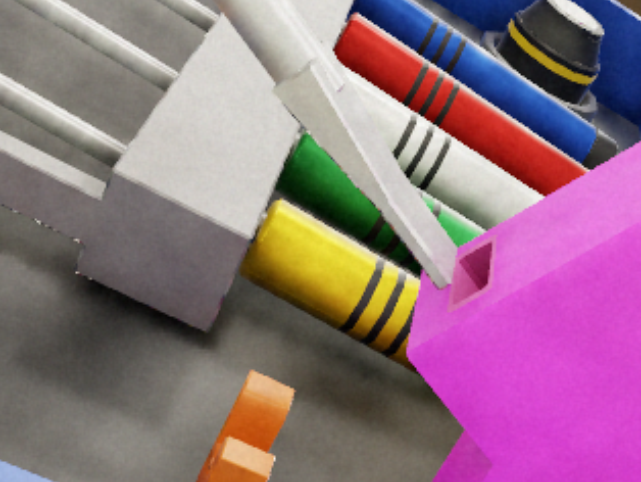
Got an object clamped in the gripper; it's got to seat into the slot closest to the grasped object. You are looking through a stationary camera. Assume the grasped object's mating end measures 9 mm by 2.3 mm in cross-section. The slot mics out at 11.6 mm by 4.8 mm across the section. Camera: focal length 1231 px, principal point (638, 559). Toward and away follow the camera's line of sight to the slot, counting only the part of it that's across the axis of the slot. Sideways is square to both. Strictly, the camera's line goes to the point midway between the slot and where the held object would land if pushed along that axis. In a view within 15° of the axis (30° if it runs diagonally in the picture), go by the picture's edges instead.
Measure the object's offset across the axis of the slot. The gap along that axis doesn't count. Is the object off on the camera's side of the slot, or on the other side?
the camera's side
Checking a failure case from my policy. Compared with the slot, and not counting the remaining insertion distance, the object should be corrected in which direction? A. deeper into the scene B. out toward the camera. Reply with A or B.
A
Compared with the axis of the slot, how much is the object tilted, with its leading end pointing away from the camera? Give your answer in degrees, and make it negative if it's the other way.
-0.9
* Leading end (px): (449, 271)
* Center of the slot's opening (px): (472, 272)
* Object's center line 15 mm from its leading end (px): (366, 157)
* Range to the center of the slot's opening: 14.6 cm
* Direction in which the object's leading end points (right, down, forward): [0.50, 0.67, 0.56]
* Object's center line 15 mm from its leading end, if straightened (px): (366, 158)
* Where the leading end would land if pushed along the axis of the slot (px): (461, 287)
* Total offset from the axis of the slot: 2.8 mm
